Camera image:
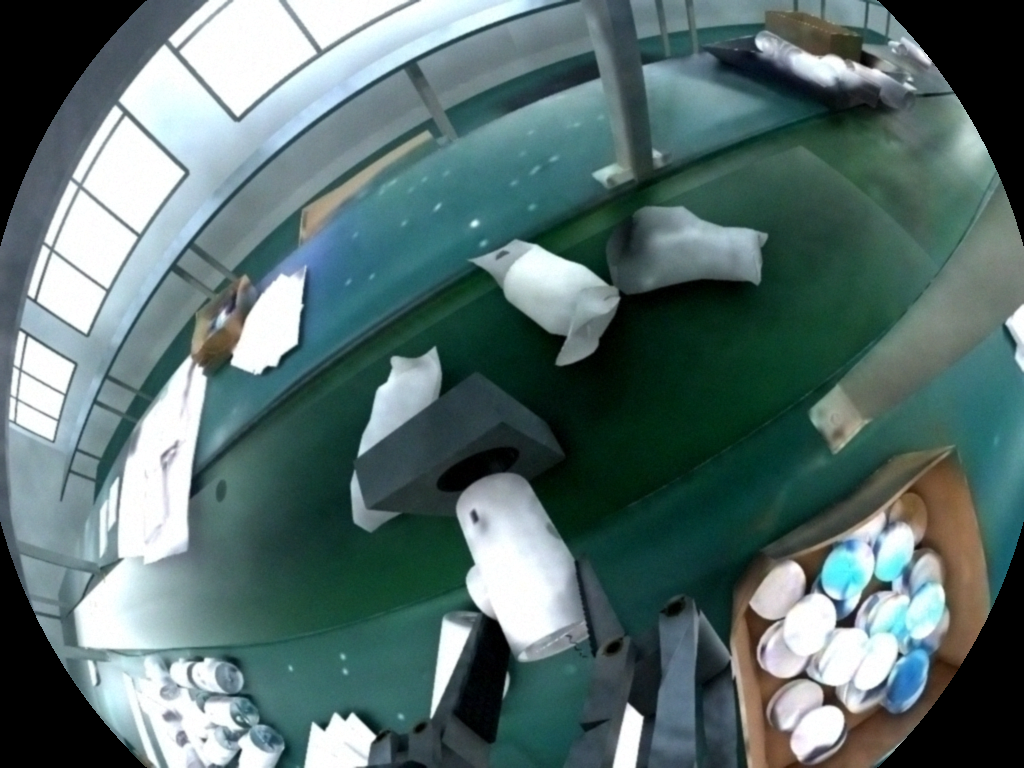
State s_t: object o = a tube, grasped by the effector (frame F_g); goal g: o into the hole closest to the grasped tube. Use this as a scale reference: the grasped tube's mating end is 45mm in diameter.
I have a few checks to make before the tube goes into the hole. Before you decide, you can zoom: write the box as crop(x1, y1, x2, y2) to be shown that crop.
crop(340, 420, 640, 720)
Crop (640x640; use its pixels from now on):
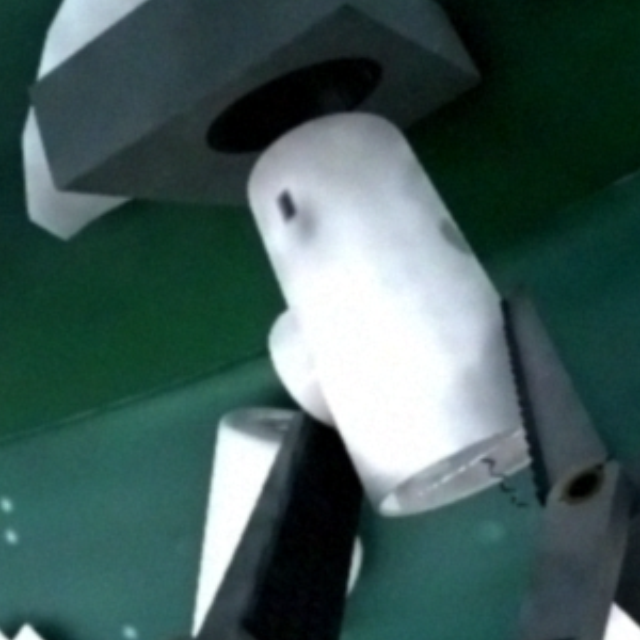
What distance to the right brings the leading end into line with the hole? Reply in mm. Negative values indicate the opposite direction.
-0.7
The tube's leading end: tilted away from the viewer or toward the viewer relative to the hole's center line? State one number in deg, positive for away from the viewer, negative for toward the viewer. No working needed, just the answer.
23
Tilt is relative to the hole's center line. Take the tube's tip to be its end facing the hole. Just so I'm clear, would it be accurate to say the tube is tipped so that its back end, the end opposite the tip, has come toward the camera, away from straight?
Yes
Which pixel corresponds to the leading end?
(325, 167)
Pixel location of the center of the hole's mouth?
(296, 109)
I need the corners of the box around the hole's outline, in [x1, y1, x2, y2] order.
[218, 64, 370, 147]
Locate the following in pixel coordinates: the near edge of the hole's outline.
(283, 81)
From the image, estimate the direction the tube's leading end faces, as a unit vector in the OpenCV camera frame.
[-0.37, -0.50, 0.79]
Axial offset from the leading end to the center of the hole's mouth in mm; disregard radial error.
18.6 mm
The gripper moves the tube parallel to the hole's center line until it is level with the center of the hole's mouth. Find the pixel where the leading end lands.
(298, 108)
